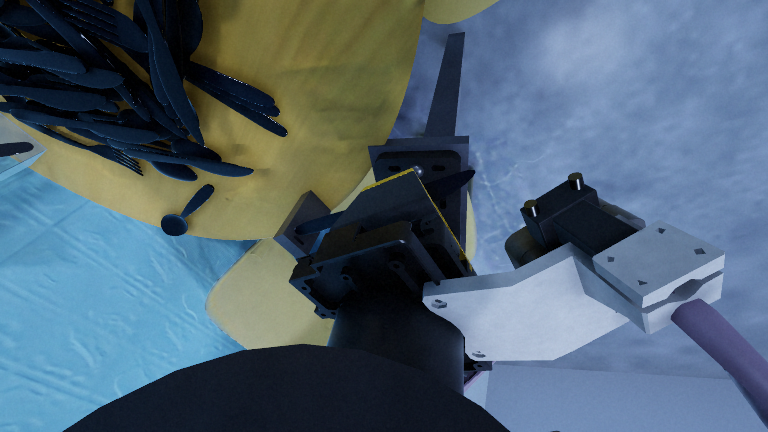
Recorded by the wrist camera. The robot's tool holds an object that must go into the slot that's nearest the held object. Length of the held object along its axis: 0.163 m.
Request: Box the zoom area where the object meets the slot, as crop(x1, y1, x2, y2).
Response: crop(260, 170, 360, 270)
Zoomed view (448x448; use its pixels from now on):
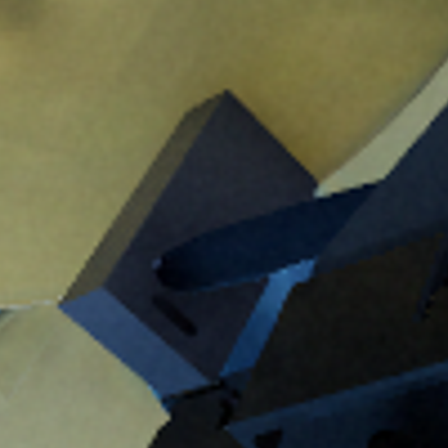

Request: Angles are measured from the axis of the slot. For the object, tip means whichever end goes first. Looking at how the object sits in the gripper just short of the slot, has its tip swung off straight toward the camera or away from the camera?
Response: Its tip has swung 2° toward the camera.

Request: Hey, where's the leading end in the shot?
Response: [163, 278]

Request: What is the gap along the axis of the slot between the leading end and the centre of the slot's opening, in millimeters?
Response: 0

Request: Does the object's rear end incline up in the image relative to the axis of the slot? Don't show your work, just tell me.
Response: No

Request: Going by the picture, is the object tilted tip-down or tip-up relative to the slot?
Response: tip-up

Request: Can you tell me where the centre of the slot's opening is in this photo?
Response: [174, 315]

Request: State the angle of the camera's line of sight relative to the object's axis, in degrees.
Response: 44

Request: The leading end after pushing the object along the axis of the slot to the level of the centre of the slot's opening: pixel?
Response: [162, 278]

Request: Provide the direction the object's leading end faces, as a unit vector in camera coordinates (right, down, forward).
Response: [-0.84, 0.23, 0.50]
